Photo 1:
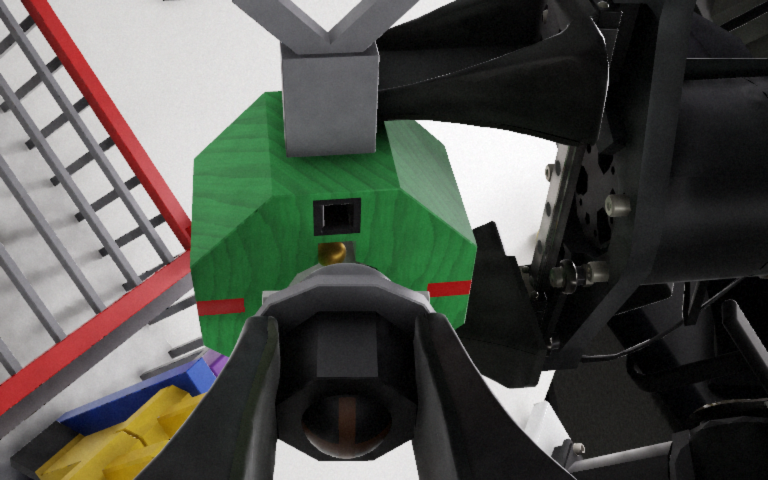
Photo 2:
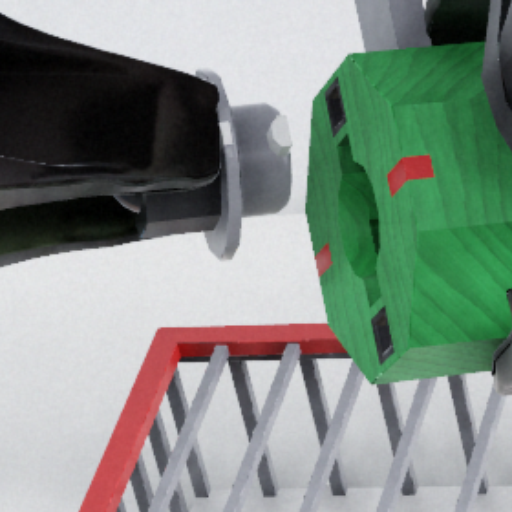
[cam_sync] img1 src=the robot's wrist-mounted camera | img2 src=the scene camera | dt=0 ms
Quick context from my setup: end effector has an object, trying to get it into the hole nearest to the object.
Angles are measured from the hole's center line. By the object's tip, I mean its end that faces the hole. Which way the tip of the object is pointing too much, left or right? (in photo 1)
It points too much to the right.
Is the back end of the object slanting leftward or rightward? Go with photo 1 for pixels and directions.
It slants leftward.
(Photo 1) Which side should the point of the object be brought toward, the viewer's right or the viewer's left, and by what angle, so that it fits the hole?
The viewer's left, 6.0°
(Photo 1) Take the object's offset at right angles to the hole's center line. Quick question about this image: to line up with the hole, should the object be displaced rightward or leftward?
It should be displaced leftward.
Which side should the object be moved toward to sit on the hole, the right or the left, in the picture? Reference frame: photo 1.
left
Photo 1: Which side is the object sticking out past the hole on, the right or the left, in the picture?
right
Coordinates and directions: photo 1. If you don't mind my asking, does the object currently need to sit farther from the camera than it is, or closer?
farther
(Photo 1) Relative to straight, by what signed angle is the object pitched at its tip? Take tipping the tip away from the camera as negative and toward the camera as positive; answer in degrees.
-2.3°
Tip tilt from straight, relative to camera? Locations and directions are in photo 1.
2.3° away from the camera.
